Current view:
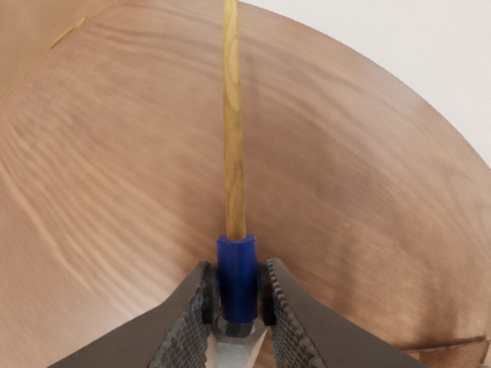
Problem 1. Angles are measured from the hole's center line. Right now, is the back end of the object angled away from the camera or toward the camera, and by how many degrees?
Away from the camera, 6.3 degrees
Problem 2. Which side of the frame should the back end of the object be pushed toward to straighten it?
Right
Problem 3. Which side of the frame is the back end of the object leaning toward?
Left
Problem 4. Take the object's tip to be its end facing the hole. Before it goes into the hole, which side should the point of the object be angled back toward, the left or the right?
It should be angled back toward the left.
